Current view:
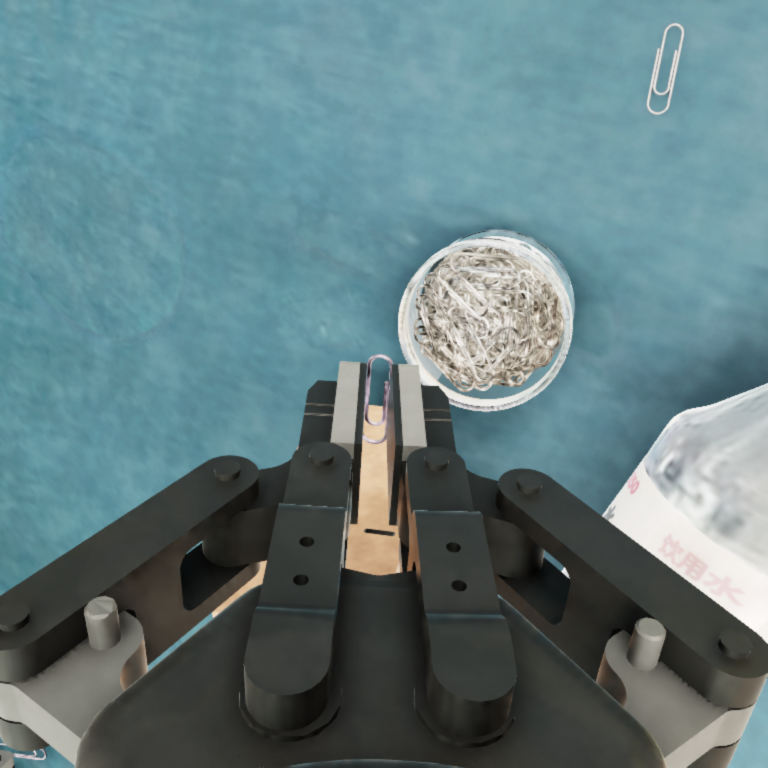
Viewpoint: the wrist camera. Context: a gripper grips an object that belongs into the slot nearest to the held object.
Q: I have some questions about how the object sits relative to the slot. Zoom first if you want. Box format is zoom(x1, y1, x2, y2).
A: zoom(280, 350, 540, 610)
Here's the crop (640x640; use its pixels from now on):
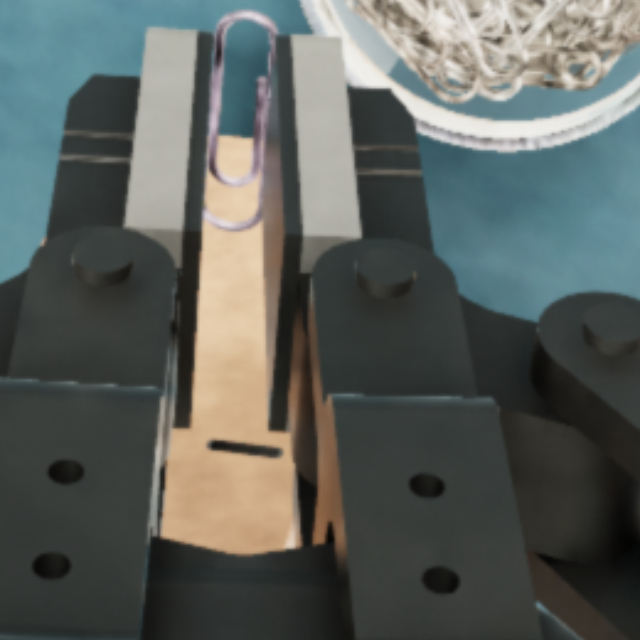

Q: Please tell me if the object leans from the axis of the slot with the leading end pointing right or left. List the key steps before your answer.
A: Leading end at [229, 229]
20 mm back along its center line: [239, 81]
If it were straight, that would be at [219, 72]
The difference has a component of 19.3 px right
At about 9.82 px/mm, that's 19.3 / 9.82 = 2.0 mm
Its tail end leans asin(2.0 / 20) = 6° that way, so its leading end points left
Answer: Left

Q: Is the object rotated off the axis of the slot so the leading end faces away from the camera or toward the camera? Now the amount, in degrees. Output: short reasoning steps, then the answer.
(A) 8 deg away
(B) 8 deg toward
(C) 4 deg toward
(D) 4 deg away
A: If it were straight, the object would be seen about 53° from end-on
It's seen about 49° from end-on
Its tail end leans 53 - 49 = 4° toward the camera, so its leading end points away from the camera
Answer: D

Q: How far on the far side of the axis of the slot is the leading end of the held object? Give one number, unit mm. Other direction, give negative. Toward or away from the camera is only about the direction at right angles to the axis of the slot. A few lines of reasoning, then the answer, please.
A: Leading end at [229, 229], slot at [244, 448]
Gap along the axis ≈ 34.4 mm
Pushed straight in, it lands at [244, 467]
Its miss has a component of 18.8 px toward the camera
Scale that way ≈ 5.92 px/mm
Offset = 18.8 / 5.92 = 3.2 mm
Answer: -3.2
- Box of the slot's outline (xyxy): [210, 440, 279, 457]
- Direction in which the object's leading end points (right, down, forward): [-0.06, 0.79, 0.61]
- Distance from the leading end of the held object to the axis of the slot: 3.2 mm
